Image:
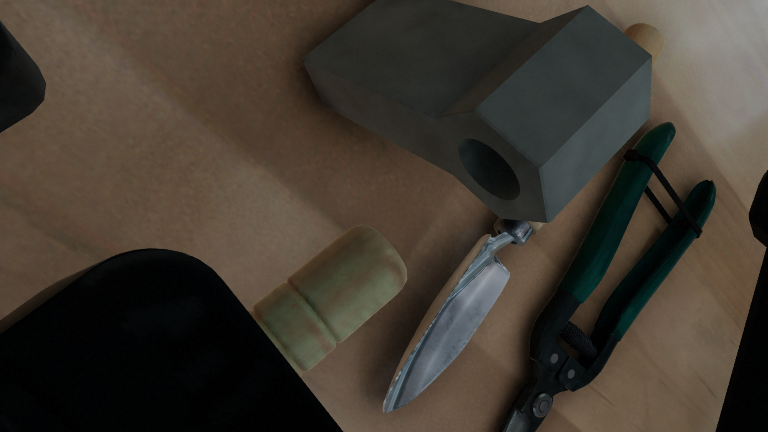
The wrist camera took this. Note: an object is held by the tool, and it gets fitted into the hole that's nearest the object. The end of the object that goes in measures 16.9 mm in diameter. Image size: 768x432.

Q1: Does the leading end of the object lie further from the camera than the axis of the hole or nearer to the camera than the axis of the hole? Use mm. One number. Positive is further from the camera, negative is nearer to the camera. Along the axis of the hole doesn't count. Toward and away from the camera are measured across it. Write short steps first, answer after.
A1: Leading end at [388, 248], hole at [488, 170]
Gap along the axis ≈ 31.0 mm
Pushed straight in, it lands at [484, 156]
Its miss has a component of 6.6 px nearer to the camera
Scale that way ≈ 2.0 px/mm
Offset = 6.6 / 2.0 = 3.3 mm
Answer: -3.3
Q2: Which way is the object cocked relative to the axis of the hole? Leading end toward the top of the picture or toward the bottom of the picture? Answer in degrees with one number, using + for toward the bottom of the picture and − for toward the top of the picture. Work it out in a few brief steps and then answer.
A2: Leading end at [388, 248]
20 mm back along its center line: [314, 310]
If it were straight, that would be at [318, 315]
The difference has a component of 6.7 px toward the top of the picture
At about 4.95 px/mm, that's 6.7 / 4.95 = 1.4 mm
Its back end leans asin(1.4 / 20) = 4° that way, so its leading end points toward the bottom of the picture
Answer: 4
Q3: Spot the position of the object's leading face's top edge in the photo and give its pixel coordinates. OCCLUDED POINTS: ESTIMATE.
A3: [365, 221]
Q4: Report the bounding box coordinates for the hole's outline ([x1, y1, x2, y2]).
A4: [458, 138, 519, 200]
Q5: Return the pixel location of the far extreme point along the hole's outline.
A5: [475, 181]
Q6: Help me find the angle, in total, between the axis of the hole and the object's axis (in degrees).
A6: 4
